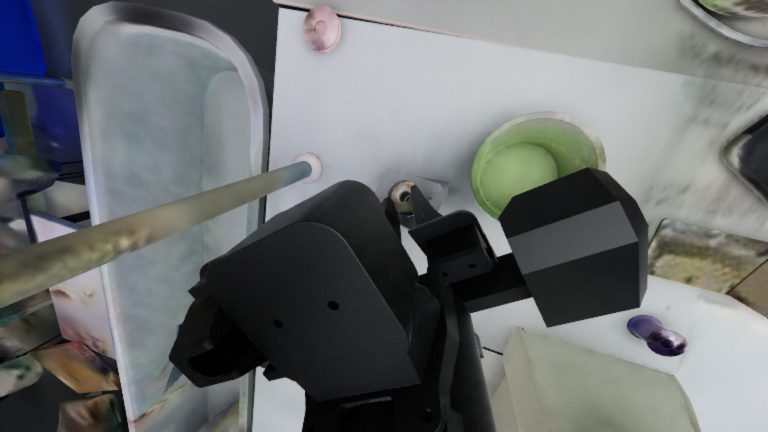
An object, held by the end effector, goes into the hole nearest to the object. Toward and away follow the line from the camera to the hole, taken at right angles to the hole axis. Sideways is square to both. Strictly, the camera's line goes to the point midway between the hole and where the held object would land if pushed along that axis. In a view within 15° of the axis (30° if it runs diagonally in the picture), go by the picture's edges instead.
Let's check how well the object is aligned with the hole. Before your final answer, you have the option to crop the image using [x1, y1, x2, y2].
[380, 150, 480, 250]
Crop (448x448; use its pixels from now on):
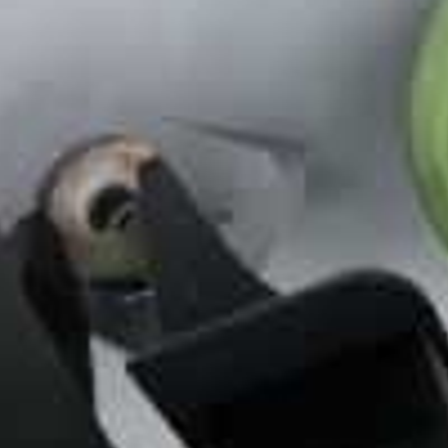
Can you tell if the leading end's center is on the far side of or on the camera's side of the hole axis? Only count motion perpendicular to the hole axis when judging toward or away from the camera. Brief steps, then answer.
Leading end at [136, 232], hole at [92, 197]
Gap along the axis ≈ 3.3 mm
Pushed straight in, it lands at [145, 240]
Its miss has a component of 68.7 px towards the camera
Scale that way ≈ 4.58 px/mm
Offset = 68.7 / 4.58 = 15.0 mm
Answer: Camera's side
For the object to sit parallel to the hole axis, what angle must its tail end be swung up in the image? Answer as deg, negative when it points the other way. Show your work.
Leading end at [136, 232]
10 mm back along its center line: [109, 214]
If it were straight, that would be at [107, 208]
The difference has a component of 4.1 px down in the image
At about 6.3 px/mm, that's 4.1 / 6.3 = 0.7 mm
Its tail end leans asin(0.7 / 10) = 4° that way, so its leading end points up in the image
Answer: +4
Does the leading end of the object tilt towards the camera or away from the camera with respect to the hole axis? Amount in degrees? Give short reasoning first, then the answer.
Leading end at [136, 232]
10 mm back along its center line: [109, 214]
If it were straight, that would be at [107, 208]
The difference has a component of 4.9 px towards the camera
At about 4.89 px/mm, that's 4.9 / 4.89 = 1.0 mm
Its tail end leans asin(1.0 / 10) = 6° that way, so its leading end points away from the camera
Answer: Away, 6 degrees
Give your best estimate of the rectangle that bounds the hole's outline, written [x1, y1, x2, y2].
[32, 135, 154, 261]
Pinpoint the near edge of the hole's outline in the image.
[135, 233]
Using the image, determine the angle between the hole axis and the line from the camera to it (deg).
40 degrees
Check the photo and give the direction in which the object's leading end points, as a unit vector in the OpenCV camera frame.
[0.52, 0.24, 0.82]
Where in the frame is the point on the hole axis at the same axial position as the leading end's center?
[82, 189]
